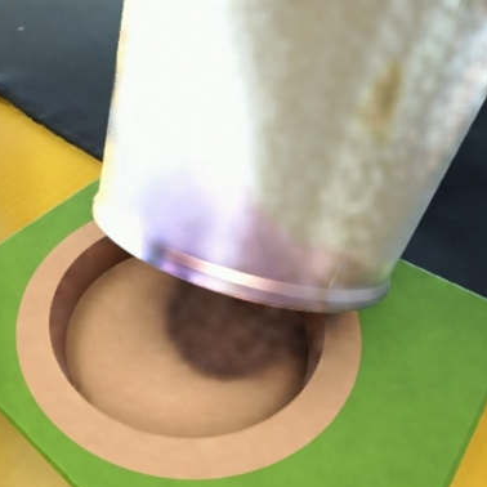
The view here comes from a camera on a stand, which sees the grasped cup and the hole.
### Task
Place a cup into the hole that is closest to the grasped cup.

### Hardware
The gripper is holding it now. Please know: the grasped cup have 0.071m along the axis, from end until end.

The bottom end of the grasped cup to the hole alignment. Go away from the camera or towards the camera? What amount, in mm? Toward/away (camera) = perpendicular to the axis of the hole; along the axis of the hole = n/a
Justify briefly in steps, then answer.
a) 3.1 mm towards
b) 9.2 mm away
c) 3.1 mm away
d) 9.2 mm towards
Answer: Leading end at (237, 238), hole at (184, 305)
Gap along the axis ≈ 13.9 mm
Pushed straight in, it lands at (230, 280)
Its miss has a component of 27.0 px away from the camera
Scale that way ≈ 2.94 px/mm
Offset = 27.0 / 2.94 = 9.2 mm
So: d

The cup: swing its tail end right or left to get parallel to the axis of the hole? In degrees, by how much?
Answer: 11° left

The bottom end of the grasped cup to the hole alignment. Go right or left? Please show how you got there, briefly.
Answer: Leading end at (237, 238), hole at (184, 305)
Gap along the axis ≈ 13.9 mm
Pushed straight in, it lands at (230, 280)
Its miss has a component of 44.9 px right
Scale that way ≈ 3.78 px/mm
Offset = 44.9 / 3.78 = 11.9 mm
So: left

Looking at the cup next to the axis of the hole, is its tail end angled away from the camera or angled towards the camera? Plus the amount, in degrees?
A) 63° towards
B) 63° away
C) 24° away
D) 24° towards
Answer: C

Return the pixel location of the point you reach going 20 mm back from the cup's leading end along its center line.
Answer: (270, 132)

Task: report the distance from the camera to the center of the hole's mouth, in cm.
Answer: 8.4 cm

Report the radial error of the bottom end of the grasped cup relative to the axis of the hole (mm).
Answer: 15.0
